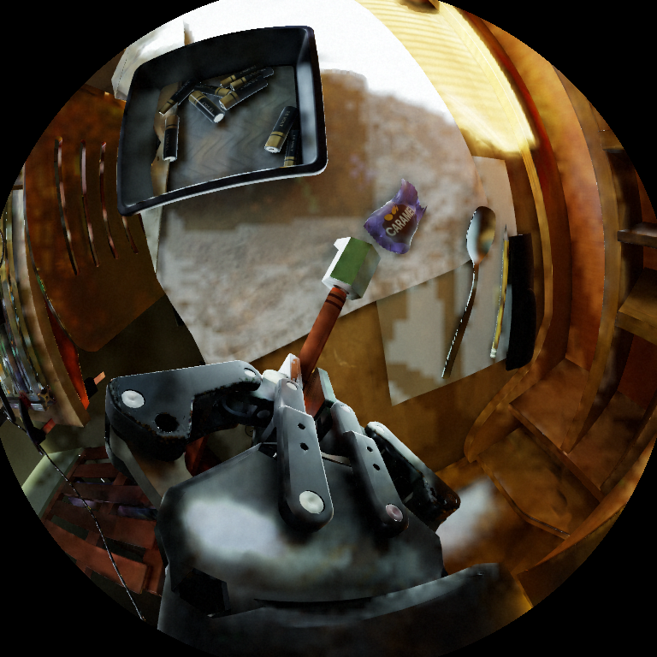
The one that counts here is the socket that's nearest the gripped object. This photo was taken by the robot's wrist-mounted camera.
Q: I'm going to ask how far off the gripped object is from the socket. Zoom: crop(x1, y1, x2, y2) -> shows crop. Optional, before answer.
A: crop(290, 270, 390, 370)
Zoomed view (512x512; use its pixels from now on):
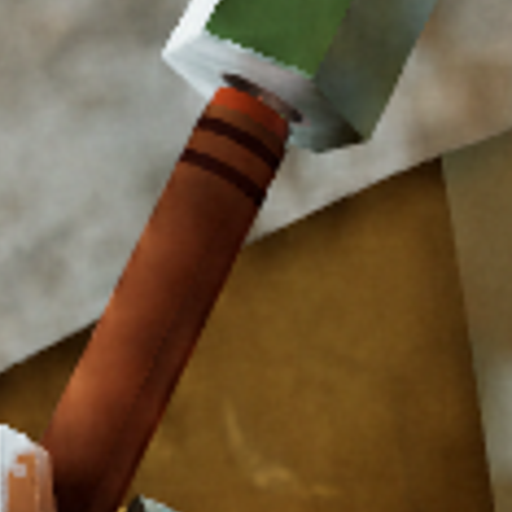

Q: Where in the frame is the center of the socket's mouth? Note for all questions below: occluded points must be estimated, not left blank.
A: (262, 98)

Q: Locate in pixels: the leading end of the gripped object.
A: (256, 107)

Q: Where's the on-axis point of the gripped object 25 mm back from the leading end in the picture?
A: (174, 277)

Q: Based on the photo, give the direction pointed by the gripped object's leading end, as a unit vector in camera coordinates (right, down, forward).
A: [0.42, -0.88, 0.22]

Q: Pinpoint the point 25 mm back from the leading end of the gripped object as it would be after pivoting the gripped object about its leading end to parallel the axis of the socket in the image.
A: (169, 277)

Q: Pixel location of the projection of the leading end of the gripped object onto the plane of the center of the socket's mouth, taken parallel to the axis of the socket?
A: (263, 94)

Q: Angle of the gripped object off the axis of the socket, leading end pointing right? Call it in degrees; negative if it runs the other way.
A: -1

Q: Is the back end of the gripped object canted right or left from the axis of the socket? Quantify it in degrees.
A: 1 degree right
